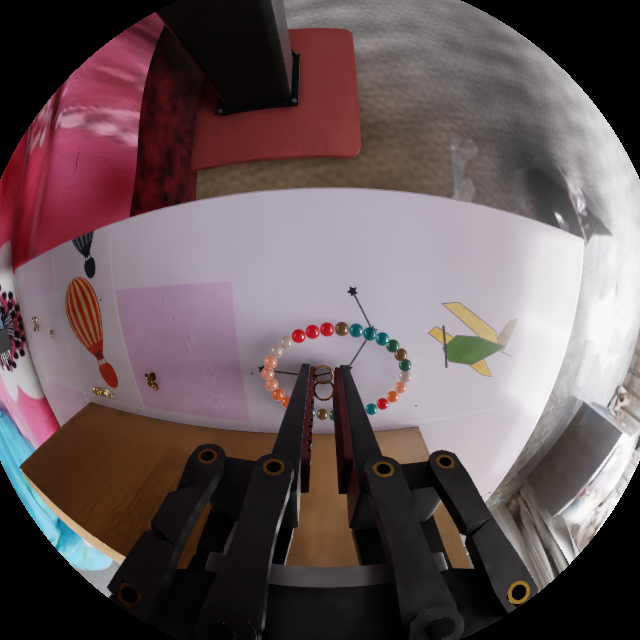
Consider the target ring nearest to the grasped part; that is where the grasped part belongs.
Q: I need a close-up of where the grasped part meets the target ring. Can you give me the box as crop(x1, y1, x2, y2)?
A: crop(270, 340, 370, 440)
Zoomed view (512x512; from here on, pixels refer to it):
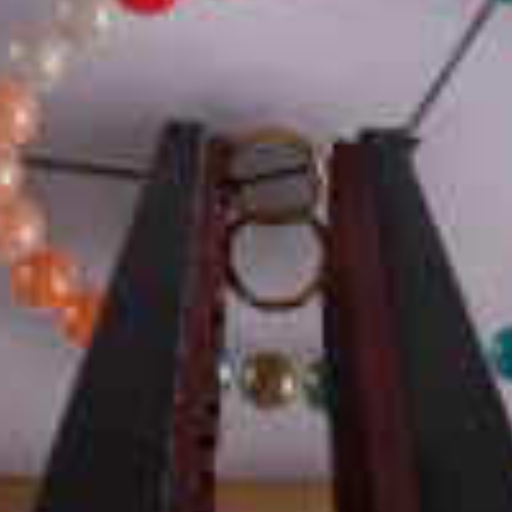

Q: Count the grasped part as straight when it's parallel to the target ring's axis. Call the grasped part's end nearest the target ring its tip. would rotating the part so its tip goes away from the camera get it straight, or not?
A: no

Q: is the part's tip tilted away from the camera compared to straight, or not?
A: yes

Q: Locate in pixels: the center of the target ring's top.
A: (272, 185)

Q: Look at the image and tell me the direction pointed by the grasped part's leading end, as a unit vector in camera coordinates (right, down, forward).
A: [-0.01, 0.10, 0.99]

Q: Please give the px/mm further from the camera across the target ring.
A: 7.6

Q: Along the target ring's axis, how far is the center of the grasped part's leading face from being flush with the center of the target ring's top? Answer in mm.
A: 4.9 mm

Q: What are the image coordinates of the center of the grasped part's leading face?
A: (273, 255)

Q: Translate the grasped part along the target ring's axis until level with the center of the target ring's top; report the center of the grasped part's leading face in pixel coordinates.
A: (272, 233)

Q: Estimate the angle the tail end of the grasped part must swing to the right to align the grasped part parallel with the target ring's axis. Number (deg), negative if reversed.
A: -1

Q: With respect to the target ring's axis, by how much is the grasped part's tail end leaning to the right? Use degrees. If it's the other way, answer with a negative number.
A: 1

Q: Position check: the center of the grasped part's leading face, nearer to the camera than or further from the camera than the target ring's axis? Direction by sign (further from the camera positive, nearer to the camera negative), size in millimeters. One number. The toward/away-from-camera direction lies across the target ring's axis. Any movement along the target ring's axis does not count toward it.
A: 6.5

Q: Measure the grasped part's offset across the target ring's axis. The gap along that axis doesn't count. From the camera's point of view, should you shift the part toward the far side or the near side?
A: The near side

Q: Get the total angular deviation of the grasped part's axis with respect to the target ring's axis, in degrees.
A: 22
